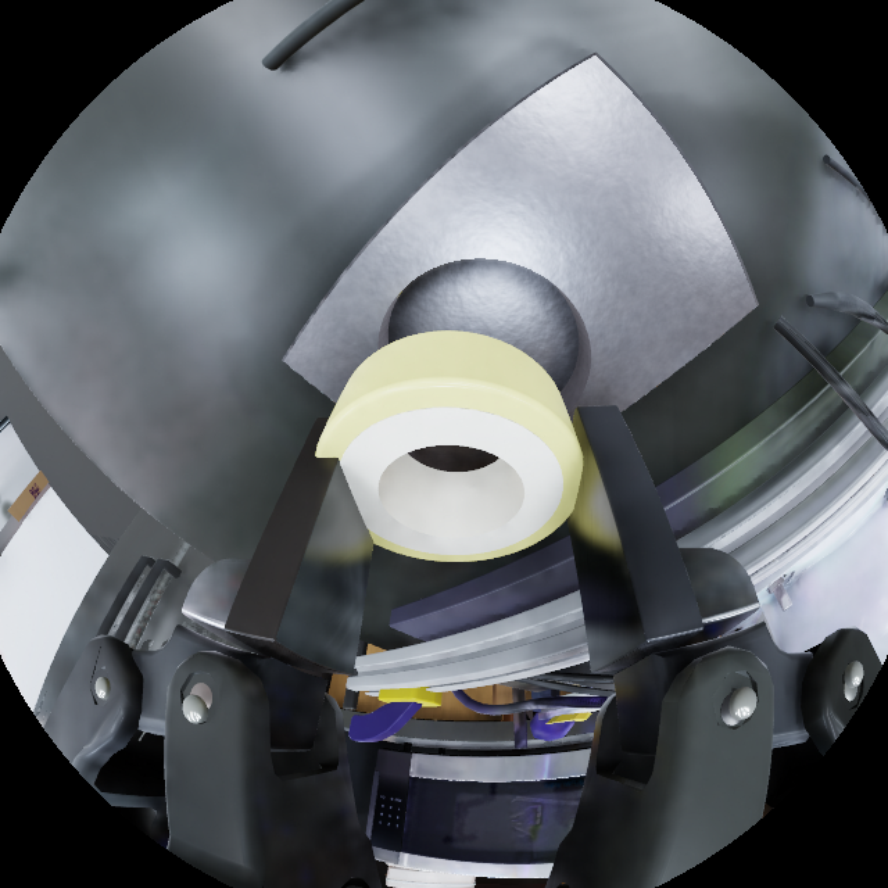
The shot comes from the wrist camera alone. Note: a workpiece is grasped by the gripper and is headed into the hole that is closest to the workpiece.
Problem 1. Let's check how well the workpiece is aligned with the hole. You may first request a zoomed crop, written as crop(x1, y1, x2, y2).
crop(270, 160, 760, 650)
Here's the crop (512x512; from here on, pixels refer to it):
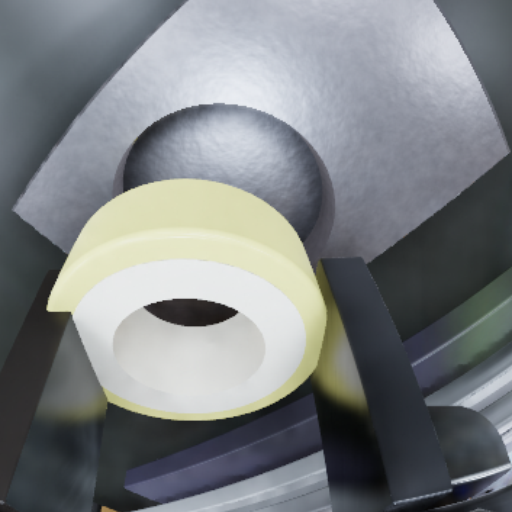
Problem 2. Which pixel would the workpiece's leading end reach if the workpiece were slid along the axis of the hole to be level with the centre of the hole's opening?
(195, 249)
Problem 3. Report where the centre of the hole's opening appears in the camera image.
(225, 211)
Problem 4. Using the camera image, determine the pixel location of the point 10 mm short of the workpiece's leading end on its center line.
(193, 322)
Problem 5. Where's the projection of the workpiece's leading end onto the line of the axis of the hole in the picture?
(227, 242)
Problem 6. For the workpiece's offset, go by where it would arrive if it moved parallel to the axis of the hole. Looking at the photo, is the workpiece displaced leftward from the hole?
Yes
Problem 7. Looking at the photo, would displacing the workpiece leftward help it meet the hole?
No
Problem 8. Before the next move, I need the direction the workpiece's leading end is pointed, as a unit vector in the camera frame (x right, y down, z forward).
[0.01, -0.63, 0.77]
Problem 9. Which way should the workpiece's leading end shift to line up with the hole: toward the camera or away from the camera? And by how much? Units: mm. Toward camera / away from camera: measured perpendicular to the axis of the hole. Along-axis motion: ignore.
toward, 9 mm
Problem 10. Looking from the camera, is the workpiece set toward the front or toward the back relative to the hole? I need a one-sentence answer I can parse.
It is set toward the back.
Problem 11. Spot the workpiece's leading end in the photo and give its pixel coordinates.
(192, 284)
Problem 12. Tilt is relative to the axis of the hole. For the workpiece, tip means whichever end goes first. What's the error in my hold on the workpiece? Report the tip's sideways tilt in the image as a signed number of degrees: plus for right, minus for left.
-4.0°
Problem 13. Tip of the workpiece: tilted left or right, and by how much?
Left by 4.0°
